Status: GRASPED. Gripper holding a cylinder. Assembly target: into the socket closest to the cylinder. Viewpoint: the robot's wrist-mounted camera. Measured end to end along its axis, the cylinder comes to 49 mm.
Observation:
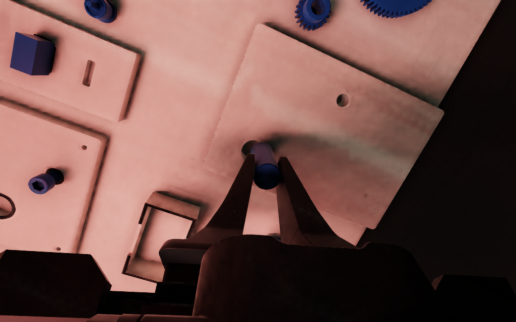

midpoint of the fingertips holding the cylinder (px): (263, 160)
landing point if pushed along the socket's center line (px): (261, 151)
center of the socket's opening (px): (253, 151)
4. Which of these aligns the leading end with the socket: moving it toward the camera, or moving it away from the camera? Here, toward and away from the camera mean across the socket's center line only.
toward
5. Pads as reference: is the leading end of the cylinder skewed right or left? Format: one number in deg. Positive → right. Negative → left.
0
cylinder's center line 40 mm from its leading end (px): (265, 171)
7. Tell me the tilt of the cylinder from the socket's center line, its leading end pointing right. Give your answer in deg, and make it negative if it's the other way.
+1
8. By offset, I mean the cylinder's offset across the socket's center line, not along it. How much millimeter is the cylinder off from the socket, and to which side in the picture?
5.7 mm to the right
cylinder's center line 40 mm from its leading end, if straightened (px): (266, 170)
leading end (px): (261, 152)
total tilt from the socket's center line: 1°
